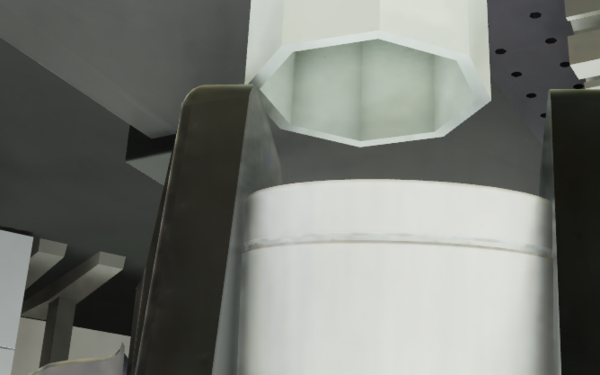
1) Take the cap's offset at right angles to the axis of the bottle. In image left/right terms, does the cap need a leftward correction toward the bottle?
Yes
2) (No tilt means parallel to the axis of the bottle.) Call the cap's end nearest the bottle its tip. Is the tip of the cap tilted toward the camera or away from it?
toward
